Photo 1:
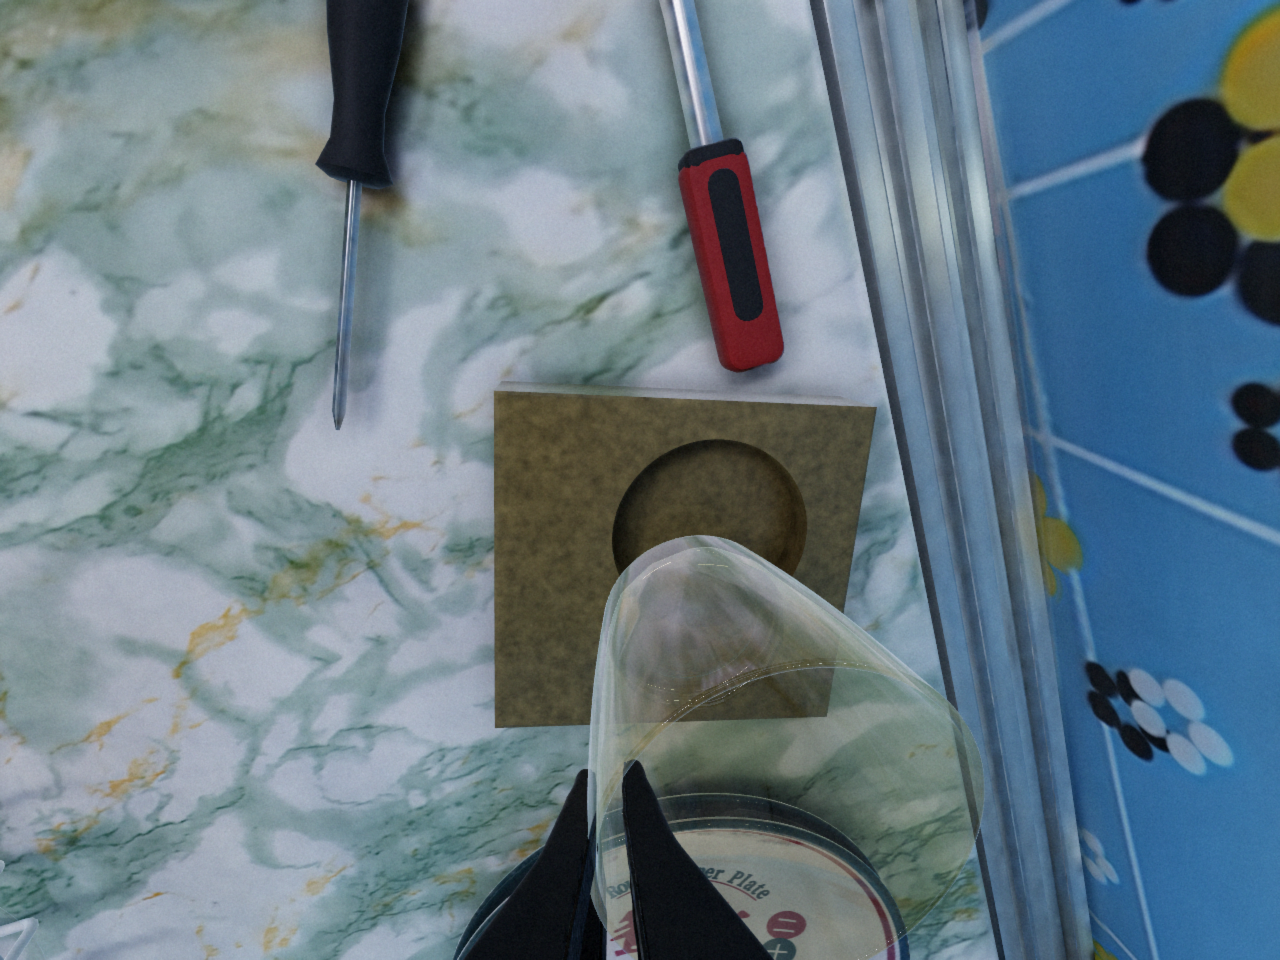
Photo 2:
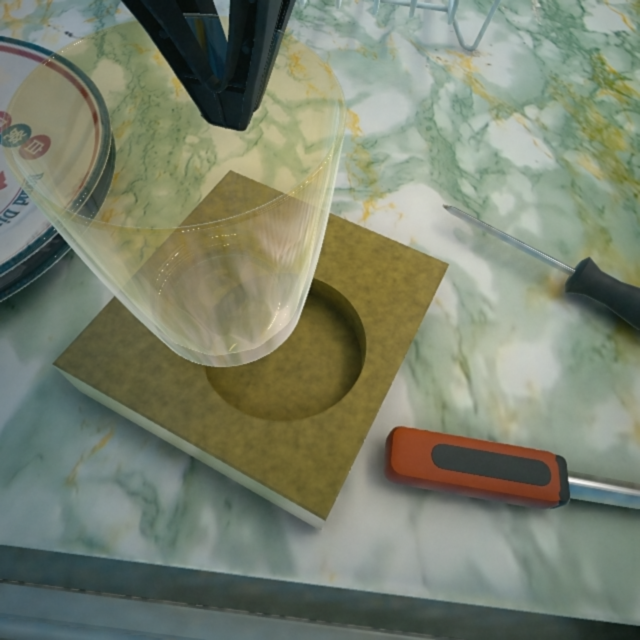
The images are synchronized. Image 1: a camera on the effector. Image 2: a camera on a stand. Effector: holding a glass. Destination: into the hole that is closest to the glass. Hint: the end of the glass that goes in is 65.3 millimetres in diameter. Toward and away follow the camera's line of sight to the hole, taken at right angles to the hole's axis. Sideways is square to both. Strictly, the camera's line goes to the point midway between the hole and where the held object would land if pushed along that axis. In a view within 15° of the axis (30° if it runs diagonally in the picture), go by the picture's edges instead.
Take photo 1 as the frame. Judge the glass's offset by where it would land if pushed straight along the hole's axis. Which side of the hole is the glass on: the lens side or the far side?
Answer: the far side
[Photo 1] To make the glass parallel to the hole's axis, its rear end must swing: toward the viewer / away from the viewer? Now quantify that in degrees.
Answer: toward, 1°
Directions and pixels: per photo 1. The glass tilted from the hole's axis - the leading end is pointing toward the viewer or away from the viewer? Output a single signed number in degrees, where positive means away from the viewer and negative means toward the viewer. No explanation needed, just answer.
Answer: -1
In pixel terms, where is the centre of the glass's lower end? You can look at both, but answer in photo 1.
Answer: (691, 616)
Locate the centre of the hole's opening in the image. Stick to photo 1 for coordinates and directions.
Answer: (711, 537)
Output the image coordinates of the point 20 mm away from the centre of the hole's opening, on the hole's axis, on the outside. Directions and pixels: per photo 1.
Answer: (727, 560)
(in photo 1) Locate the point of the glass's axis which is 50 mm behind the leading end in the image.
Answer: (733, 709)
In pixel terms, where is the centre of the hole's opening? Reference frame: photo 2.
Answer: (283, 340)
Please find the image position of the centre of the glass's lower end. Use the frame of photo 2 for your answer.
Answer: (229, 301)
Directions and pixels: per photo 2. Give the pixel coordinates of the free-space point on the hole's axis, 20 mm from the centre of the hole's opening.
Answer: (283, 314)
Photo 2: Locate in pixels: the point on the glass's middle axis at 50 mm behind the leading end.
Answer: (208, 218)
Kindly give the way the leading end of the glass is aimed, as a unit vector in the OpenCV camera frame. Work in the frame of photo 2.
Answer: [-0.04, 0.50, 0.86]
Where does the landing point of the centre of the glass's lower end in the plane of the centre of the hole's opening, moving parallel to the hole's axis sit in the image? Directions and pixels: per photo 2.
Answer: (229, 302)
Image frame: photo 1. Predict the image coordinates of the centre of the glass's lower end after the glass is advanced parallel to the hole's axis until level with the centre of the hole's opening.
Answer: (691, 615)
